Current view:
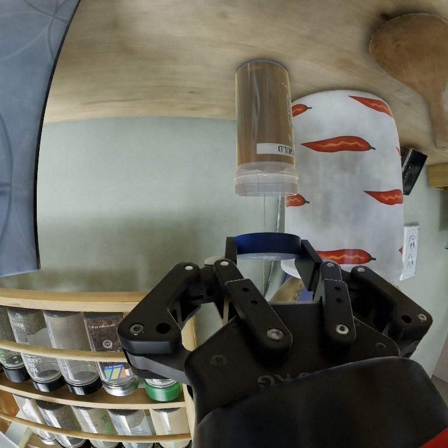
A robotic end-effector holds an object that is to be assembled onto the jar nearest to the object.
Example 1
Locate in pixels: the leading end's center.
(266, 239)
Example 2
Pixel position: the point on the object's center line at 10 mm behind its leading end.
(266, 253)
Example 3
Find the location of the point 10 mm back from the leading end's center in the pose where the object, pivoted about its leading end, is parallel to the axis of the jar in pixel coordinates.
(266, 253)
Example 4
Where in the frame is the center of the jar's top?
(266, 194)
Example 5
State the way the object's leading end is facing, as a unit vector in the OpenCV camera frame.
[0.03, -0.97, 0.26]
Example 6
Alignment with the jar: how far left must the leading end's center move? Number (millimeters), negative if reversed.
0.2
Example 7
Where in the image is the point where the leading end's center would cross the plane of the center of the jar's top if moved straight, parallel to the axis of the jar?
(266, 195)
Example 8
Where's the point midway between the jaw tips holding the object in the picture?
(265, 248)
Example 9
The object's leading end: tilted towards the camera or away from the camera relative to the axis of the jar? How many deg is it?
18.0 degrees away
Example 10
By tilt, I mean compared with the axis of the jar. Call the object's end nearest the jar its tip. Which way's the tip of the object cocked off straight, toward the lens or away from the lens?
Away
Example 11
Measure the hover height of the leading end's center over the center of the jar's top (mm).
32.6
